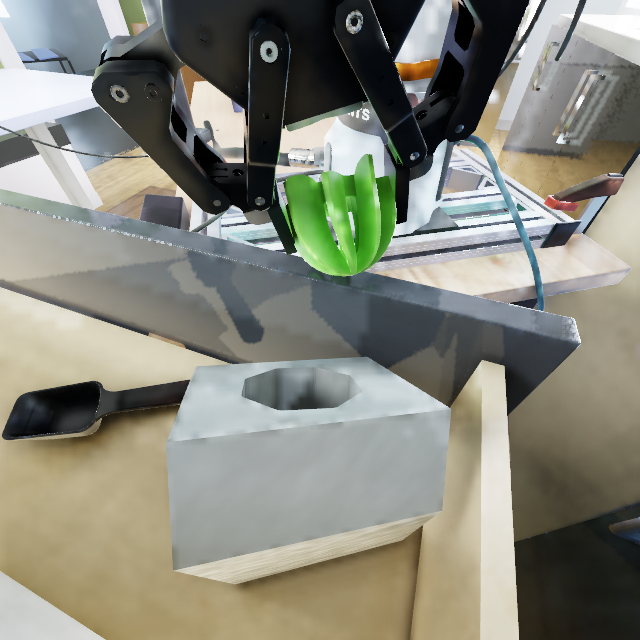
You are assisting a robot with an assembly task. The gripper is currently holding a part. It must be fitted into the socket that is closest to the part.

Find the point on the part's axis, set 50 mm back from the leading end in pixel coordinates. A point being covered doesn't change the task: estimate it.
[333, 184]

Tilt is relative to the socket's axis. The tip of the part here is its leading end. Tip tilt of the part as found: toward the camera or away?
As found, the tip is tilted 6° toward the camera.

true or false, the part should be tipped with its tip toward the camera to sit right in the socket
false

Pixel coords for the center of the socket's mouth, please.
[301, 384]

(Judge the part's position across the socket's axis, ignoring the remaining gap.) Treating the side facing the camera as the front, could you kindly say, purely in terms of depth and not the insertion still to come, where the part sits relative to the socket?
Behind it

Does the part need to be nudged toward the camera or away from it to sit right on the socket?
Toward it

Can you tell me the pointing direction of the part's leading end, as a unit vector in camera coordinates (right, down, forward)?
[0.21, 0.98, 0.04]

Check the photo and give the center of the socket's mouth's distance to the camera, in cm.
15.5 cm

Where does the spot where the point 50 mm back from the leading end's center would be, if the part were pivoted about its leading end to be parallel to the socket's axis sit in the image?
[356, 178]

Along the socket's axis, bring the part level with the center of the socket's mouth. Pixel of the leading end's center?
[349, 370]

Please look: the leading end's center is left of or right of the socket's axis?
Right

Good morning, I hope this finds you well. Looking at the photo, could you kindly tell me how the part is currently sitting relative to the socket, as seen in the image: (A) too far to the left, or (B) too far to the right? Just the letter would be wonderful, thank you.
B

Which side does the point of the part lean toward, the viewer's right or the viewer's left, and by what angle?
The viewer's right, 13°

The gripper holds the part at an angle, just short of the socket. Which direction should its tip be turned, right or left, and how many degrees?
Left, 13 degrees
